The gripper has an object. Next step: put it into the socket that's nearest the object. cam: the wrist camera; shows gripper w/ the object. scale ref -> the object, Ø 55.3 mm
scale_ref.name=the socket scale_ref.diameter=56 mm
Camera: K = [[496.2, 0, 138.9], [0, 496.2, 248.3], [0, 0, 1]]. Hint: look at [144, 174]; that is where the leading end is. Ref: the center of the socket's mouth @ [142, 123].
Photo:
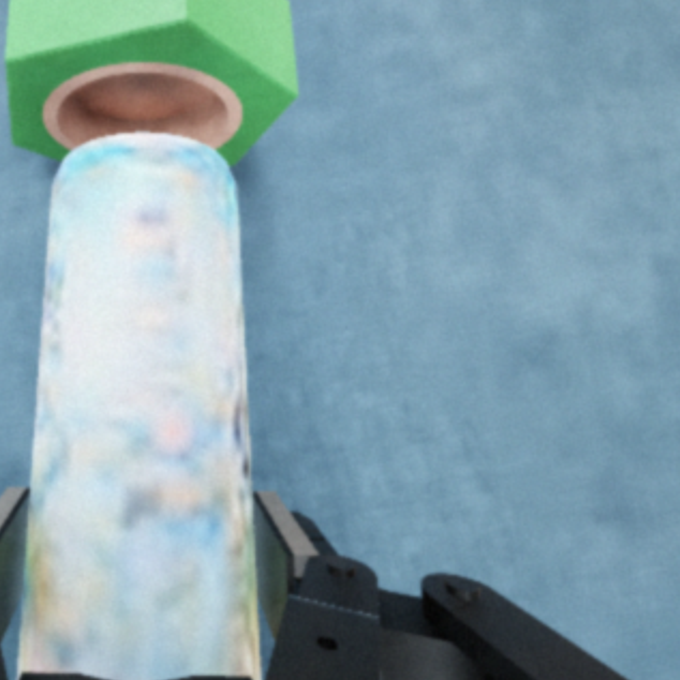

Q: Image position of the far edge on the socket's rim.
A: [142, 160]
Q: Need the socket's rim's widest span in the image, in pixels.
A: 171
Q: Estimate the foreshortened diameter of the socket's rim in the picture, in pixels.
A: 88
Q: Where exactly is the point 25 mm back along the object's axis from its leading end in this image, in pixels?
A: [143, 251]
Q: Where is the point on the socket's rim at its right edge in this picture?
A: [227, 123]
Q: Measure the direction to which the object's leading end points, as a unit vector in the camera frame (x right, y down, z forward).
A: [0.01, -0.96, 0.30]
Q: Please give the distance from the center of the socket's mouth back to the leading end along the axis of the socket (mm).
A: 20.6
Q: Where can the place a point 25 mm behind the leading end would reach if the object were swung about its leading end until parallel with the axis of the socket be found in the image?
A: [144, 252]
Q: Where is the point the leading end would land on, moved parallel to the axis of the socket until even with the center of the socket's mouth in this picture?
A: [144, 114]
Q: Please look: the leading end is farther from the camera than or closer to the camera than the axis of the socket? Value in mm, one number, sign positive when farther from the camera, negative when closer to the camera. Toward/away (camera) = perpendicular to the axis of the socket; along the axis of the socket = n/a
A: -5.9
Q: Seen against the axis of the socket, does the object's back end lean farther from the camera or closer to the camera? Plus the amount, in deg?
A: 1.8 deg closer
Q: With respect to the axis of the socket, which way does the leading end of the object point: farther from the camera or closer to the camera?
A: farther
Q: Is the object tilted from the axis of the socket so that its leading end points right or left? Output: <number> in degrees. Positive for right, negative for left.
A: 0.9
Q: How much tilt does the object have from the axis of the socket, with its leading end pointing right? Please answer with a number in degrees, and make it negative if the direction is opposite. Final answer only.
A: 0.9
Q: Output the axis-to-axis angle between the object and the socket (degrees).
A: 2.1
